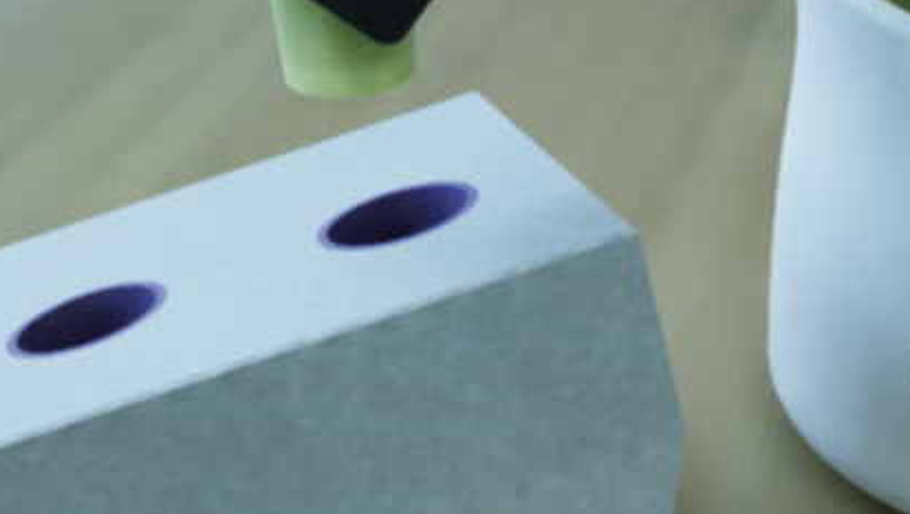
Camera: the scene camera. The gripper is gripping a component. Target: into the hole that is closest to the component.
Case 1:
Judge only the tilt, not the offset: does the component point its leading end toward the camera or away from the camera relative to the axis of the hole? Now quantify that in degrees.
Away, 8.8°
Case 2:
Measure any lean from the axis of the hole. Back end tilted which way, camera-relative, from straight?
Toward the camera.
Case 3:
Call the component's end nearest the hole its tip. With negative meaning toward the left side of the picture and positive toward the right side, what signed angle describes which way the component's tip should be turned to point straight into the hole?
+9.1°
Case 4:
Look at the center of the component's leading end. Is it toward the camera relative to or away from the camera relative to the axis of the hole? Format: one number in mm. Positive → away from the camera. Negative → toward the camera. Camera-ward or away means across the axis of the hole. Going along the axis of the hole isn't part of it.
-11.5
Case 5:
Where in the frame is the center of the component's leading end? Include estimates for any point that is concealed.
(352,71)
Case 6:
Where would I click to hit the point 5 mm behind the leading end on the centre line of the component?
(347,30)
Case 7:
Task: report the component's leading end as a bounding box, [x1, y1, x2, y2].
[285, 46, 420, 98]
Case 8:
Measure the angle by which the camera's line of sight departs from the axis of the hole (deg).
71.8°
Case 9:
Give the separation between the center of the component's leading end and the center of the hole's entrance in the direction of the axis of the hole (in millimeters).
22.1 mm
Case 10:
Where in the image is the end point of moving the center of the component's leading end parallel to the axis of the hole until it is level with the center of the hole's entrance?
(403,243)
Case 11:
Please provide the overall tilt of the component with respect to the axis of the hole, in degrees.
12.6°
